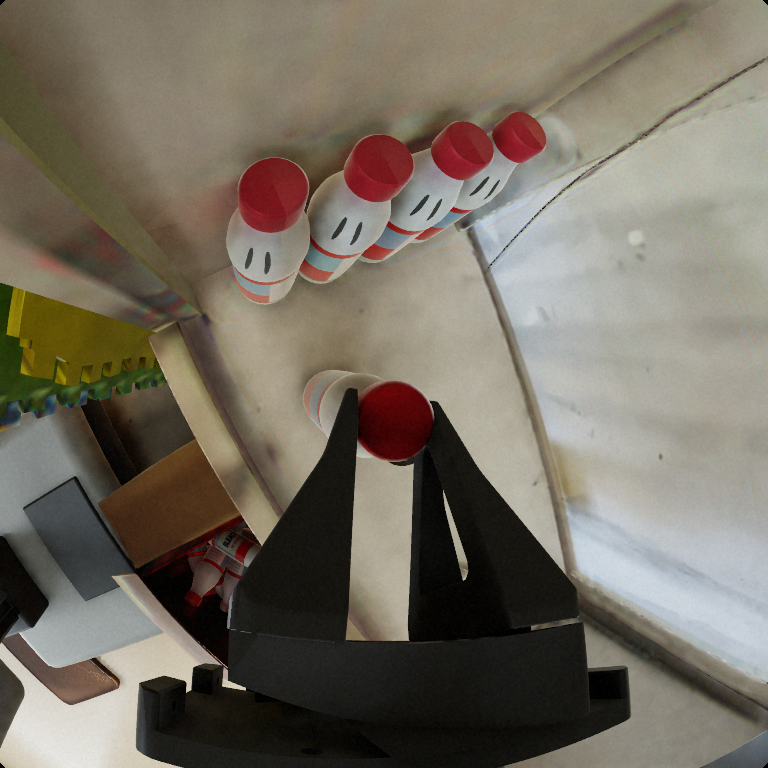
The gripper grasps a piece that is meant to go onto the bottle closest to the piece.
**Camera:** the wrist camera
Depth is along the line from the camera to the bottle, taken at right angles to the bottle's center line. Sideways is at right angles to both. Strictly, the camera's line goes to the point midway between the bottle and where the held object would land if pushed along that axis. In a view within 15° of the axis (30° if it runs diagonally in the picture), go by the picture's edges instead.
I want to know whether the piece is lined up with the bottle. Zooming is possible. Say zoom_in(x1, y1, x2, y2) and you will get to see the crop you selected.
zoom_in(300, 300, 480, 480)
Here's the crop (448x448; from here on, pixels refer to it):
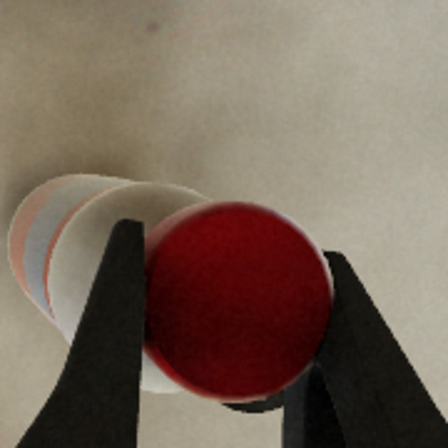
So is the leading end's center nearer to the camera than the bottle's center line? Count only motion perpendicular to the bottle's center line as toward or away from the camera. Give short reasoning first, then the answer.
Leading end at (218, 295), bottle at (261, 341)
Gap along the axis ≈ 3.2 mm
Pushed straight on, it lands at (210, 291)
Its miss has a component of 67.7 px nearer to the camera
Scale that way ≈ 6.61 px/mm
Offset = 67.7 / 6.61 = 10.2 mm
=> yes
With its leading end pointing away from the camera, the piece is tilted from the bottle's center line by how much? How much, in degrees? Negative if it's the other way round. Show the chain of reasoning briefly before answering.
Leading end at (218, 295)
10 mm back along its center line: (233, 301)
If it were straight, that would be at (245, 306)
The difference has a component of 12.9 px nearer to the camera
At about 7.45 px/mm, that's 12.9 / 7.45 = 1.7 mm
Its tail end leans asin(1.7 / 10) = 10° that way, so its leading end points further from the camera
=> 10
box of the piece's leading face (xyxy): [125, 201, 308, 386]
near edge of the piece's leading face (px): (134, 253)
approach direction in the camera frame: [-0.32, -0.06, 0.94]
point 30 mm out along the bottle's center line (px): (362, 392)
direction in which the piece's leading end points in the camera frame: [-0.17, 0.01, 0.99]
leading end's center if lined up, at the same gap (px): (270, 345)
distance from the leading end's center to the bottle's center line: 10.7 mm
